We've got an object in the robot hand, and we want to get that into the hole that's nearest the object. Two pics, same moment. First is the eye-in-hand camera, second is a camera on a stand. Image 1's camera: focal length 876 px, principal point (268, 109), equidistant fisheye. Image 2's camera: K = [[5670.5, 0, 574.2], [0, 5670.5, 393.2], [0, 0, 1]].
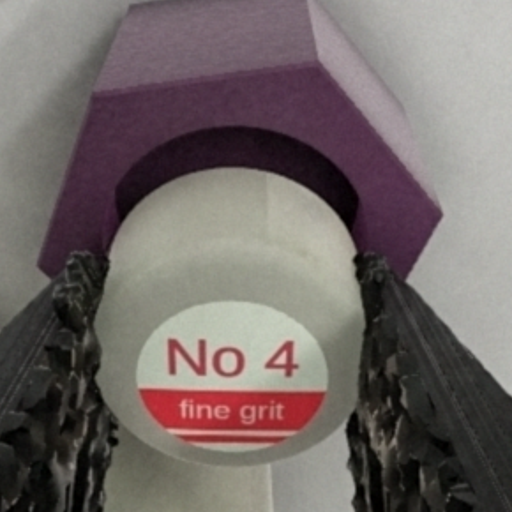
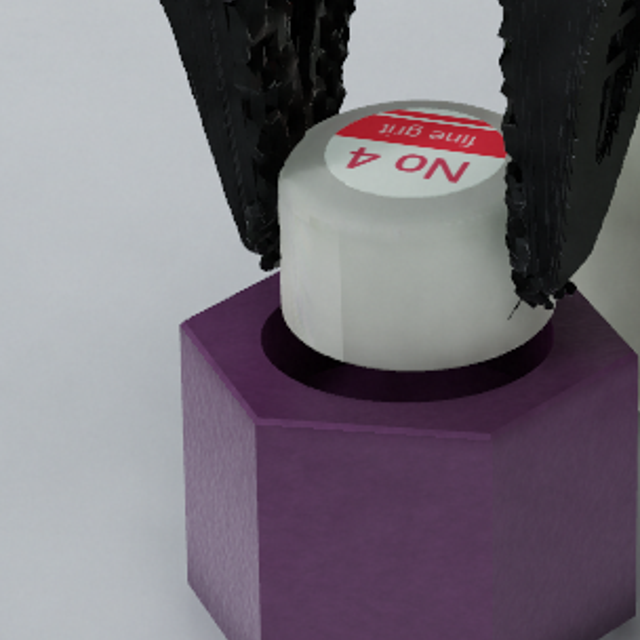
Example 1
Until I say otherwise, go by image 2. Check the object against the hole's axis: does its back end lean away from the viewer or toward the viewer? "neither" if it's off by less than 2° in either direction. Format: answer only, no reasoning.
Toward
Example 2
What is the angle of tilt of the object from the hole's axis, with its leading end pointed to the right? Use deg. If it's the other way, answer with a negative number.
1
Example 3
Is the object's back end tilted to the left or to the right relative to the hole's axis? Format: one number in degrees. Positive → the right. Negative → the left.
-1
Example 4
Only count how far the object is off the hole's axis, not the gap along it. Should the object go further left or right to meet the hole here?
left
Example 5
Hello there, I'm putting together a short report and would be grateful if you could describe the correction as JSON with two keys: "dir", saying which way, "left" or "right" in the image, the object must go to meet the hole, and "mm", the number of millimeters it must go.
{"dir": "left", "mm": 1.3}
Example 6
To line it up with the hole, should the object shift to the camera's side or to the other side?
the camera's side
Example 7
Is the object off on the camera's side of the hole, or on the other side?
the other side
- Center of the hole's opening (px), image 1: (235, 246)
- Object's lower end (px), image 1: (233, 281)
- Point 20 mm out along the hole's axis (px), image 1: (232, 353)
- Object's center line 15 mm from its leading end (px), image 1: (231, 354)
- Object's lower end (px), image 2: (419, 301)
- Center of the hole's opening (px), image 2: (407, 335)
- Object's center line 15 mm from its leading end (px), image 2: (414, 182)
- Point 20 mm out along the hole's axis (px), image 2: (405, 170)
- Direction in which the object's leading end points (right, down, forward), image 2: [0.02, 0.85, 0.52]
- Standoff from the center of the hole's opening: 2.6 mm
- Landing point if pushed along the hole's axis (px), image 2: (419, 322)
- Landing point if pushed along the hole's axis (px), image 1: (233, 269)
